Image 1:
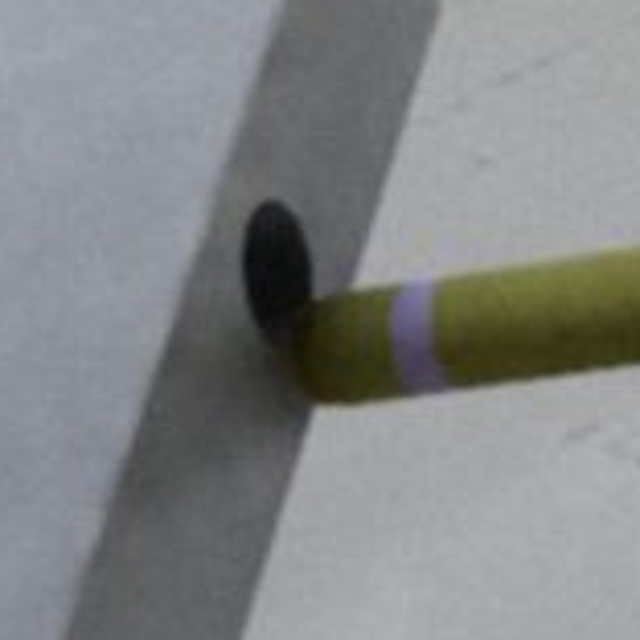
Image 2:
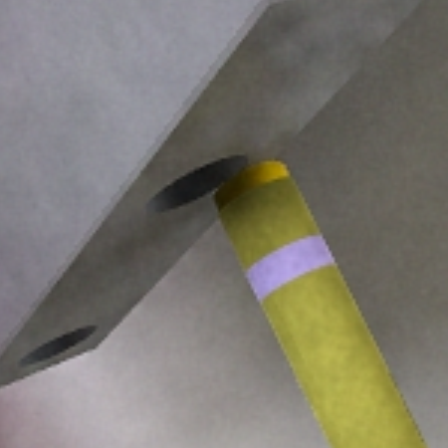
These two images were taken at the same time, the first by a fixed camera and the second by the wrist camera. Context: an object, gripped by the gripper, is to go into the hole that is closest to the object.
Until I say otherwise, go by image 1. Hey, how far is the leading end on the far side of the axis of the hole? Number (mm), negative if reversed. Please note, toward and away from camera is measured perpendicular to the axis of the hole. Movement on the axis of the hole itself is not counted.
3.0
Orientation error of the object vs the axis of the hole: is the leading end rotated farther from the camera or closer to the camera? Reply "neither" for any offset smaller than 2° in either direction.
neither
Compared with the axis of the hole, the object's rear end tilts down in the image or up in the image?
up
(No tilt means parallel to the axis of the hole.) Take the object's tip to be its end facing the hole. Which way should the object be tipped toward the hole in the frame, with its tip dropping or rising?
rising
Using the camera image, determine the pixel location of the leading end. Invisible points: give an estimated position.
(313, 354)
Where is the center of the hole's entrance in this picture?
(278, 274)
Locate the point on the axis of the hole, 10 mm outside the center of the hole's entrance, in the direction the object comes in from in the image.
(408, 258)
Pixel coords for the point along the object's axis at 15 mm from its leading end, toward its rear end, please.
(506, 325)
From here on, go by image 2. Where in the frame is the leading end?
(246, 178)
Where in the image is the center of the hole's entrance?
(196, 184)
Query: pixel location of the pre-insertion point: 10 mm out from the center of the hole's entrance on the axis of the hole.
(247, 282)
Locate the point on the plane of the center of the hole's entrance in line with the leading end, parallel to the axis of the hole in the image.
(244, 173)
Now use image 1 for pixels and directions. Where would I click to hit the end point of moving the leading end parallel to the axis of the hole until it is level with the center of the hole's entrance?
(307, 355)
